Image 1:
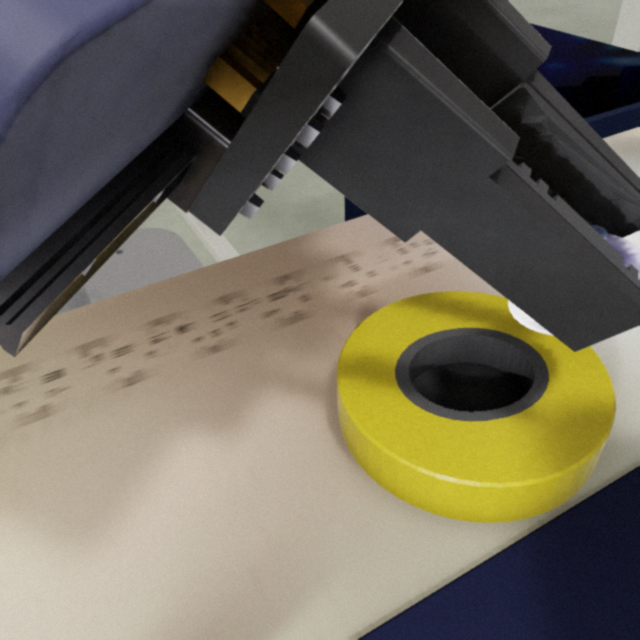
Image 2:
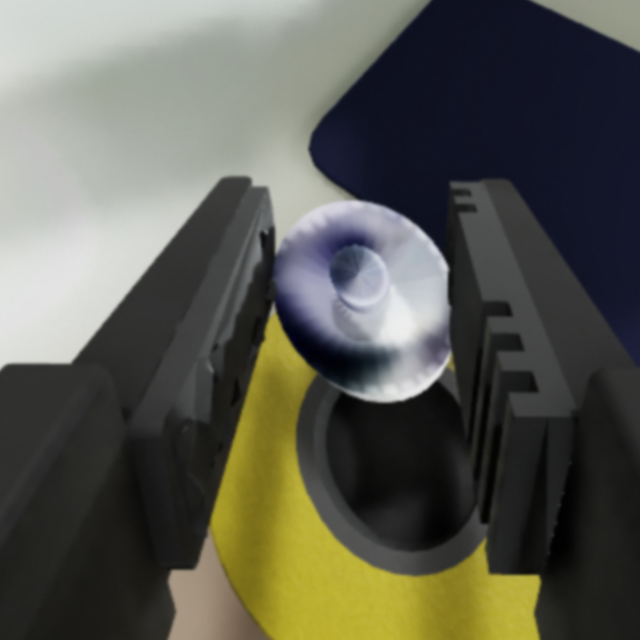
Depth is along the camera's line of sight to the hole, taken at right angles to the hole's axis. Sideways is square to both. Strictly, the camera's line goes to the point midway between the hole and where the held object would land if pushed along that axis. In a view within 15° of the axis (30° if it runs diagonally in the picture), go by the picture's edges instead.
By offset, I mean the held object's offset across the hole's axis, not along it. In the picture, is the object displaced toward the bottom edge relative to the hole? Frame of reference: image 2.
No

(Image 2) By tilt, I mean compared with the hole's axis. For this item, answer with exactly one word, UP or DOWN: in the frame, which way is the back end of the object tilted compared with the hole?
DOWN

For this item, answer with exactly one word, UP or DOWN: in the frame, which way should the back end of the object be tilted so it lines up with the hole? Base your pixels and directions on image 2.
UP

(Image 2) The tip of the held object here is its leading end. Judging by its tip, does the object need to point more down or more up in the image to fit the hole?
down

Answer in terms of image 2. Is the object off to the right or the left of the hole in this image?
The left

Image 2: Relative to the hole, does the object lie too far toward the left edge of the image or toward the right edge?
It lies too far toward the left edge.

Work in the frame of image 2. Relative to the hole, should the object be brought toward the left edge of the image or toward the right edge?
It should be brought toward the right edge.

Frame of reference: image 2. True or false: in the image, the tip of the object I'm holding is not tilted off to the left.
False

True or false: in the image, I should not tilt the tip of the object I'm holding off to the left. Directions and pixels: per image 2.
True

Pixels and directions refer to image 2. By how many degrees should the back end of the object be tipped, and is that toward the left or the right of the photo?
6°, toward the left.
